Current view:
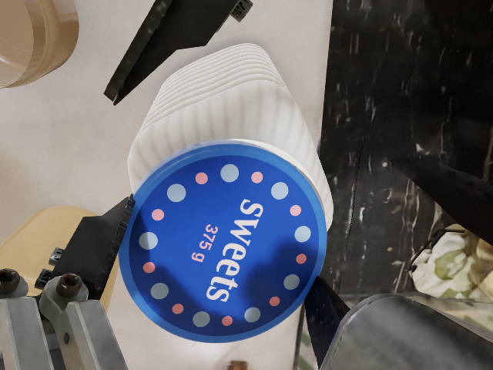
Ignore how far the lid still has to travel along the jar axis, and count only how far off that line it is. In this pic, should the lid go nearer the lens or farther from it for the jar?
Farther

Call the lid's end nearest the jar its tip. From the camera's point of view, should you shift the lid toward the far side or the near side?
The far side

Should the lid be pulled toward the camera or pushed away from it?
pushed

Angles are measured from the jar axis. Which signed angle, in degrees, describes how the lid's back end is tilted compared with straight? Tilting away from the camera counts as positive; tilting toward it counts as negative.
-14°

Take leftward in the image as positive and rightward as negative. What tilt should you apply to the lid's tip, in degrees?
-8°

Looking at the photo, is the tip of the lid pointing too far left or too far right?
It's pointing too far left.

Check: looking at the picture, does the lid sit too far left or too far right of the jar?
Too far left
